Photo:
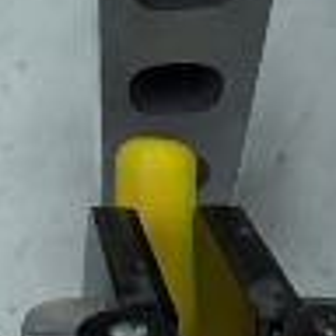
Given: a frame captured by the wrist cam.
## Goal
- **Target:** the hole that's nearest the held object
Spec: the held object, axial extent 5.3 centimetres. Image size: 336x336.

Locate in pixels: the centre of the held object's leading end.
(156, 144)
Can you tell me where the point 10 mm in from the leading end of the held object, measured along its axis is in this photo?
(155, 205)
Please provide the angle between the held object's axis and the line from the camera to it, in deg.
71
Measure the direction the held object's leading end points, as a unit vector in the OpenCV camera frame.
[0.06, -0.96, 0.27]
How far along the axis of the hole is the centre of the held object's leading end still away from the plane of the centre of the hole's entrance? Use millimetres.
6 mm
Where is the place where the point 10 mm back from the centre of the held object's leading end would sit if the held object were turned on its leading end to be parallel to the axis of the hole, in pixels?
(161, 200)
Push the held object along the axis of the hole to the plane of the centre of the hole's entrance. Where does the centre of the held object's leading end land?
(152, 112)
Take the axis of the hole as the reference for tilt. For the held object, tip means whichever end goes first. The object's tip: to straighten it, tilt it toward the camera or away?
Away, by 12°.
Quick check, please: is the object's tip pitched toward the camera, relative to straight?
Yes
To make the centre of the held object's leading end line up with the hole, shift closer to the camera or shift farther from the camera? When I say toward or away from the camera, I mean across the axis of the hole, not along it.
Closer
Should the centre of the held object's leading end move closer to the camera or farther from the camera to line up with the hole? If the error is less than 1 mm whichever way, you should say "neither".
Closer
